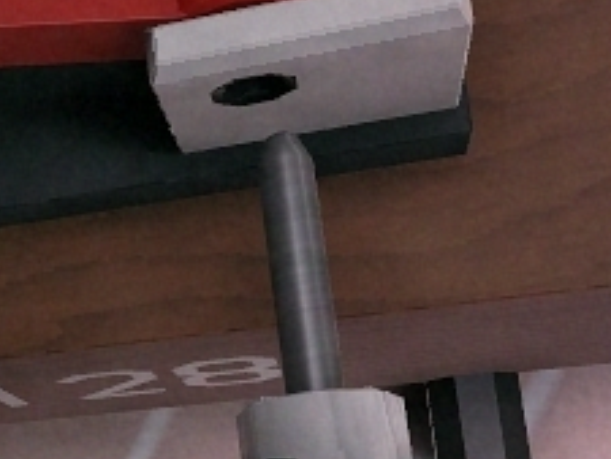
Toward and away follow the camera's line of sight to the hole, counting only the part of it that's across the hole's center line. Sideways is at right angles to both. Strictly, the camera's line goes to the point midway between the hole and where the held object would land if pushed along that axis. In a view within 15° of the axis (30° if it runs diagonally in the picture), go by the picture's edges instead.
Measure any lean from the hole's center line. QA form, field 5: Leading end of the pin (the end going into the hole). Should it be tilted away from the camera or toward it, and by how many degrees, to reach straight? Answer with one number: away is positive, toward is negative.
-4°

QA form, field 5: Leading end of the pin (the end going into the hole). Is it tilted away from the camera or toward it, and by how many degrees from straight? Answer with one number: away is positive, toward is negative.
4°

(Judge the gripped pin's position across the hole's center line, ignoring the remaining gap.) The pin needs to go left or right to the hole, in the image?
Left

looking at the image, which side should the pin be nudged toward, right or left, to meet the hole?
left

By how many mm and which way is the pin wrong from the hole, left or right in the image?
1.9 mm right

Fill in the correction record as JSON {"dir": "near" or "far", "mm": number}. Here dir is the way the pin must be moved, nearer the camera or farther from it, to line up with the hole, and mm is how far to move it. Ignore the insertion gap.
{"dir": "far", "mm": 2.8}

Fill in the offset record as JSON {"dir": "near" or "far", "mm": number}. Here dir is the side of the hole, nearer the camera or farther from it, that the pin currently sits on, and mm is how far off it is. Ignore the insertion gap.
{"dir": "near", "mm": 2.8}
